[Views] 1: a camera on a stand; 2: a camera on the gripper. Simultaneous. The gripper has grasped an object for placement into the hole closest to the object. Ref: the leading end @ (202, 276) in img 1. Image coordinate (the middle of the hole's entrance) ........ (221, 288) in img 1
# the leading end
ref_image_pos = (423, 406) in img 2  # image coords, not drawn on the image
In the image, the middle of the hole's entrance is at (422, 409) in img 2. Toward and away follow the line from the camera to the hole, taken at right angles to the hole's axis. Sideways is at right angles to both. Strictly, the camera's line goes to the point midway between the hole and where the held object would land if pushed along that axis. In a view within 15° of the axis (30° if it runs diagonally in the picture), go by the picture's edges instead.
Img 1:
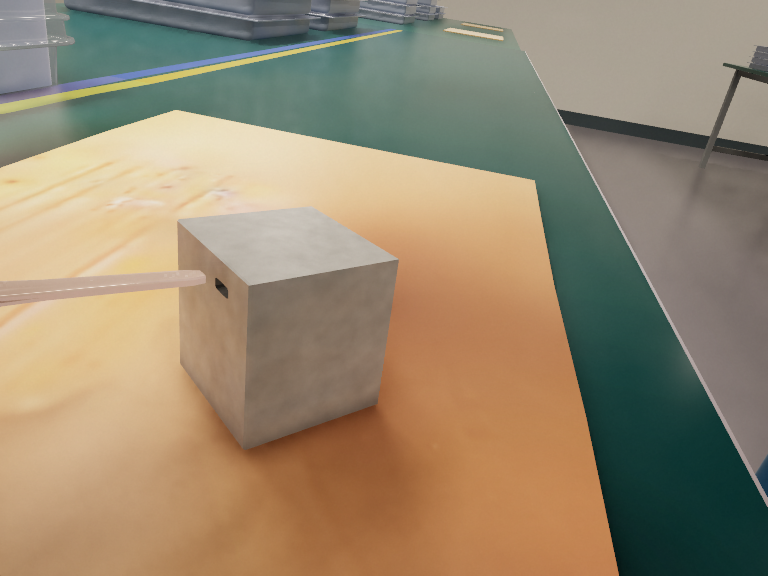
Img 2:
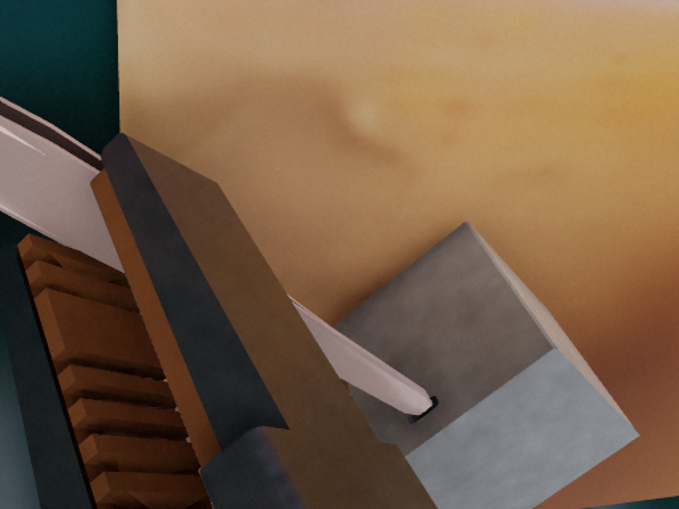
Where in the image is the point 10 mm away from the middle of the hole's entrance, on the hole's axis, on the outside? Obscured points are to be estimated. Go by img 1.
(175, 296)
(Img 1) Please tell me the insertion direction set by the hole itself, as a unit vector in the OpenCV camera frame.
[0.79, -0.16, 0.59]
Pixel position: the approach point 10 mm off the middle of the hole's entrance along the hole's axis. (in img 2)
(392, 386)
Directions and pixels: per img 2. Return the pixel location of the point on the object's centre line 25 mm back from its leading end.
(339, 355)
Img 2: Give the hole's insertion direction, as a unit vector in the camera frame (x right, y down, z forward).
[0.61, 0.54, 0.58]
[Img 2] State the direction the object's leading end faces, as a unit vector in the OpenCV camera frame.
[0.61, 0.46, 0.65]
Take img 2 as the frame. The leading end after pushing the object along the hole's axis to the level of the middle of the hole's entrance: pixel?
(434, 415)
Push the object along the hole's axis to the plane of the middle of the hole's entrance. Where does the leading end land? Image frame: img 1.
(218, 274)
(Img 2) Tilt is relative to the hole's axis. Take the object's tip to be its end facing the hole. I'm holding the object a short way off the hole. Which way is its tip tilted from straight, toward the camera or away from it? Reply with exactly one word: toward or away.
away
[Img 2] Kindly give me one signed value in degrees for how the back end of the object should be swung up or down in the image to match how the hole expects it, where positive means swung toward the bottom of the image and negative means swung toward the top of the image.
-4°
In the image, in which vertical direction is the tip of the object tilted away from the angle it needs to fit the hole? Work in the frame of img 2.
Up
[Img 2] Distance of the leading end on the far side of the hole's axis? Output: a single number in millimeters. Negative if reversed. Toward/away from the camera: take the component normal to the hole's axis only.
-3.0
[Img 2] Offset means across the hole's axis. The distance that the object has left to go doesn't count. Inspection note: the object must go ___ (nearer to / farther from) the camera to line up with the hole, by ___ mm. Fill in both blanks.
Farther from, 3.0 mm
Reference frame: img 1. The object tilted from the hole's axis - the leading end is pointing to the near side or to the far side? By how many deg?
5° to the far side
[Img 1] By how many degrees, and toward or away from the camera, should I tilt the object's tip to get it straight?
5 degrees, toward the camera.
